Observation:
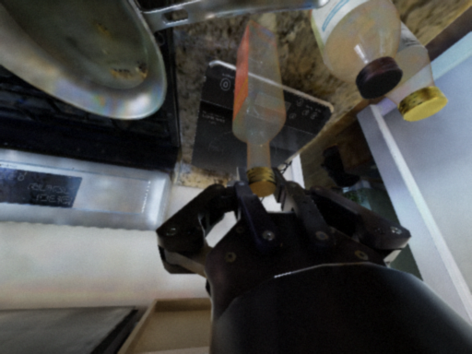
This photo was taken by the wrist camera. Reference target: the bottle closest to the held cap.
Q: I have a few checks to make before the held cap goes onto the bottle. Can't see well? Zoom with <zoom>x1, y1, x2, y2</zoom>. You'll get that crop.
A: <zoom>220, 130, 320, 230</zoom>
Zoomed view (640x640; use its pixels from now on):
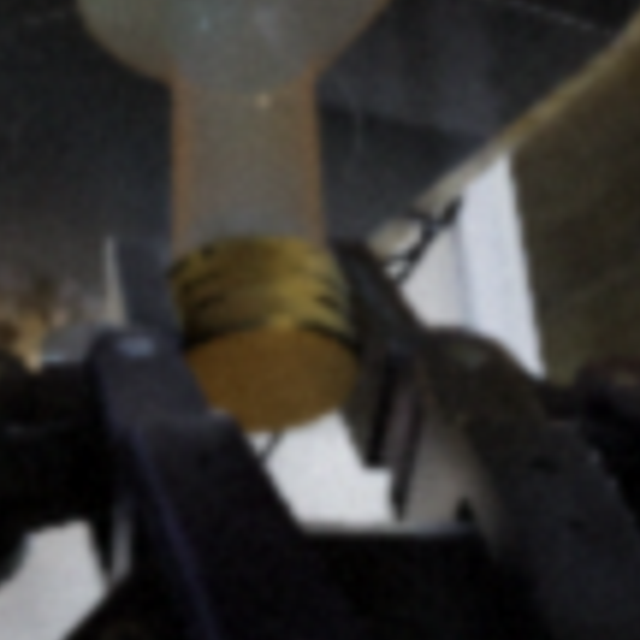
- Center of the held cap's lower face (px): (247, 298)
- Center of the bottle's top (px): (247, 268)
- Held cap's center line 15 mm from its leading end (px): (258, 377)
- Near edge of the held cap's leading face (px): (243, 234)
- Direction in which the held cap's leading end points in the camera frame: [-0.03, -0.78, 0.62]
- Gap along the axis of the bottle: 6.4 mm
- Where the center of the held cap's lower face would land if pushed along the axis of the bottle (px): (246, 263)
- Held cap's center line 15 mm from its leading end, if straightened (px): (249, 387)

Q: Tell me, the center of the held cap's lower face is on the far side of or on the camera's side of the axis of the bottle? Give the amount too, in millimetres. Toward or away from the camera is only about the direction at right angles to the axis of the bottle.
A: Camera's side, 1.8 mm

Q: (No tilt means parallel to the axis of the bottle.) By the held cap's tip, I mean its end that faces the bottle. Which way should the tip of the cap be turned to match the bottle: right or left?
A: Right

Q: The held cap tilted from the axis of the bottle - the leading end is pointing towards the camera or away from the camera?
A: Away

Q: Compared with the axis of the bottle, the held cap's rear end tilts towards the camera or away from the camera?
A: Towards
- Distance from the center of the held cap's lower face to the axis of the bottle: 1.8 mm
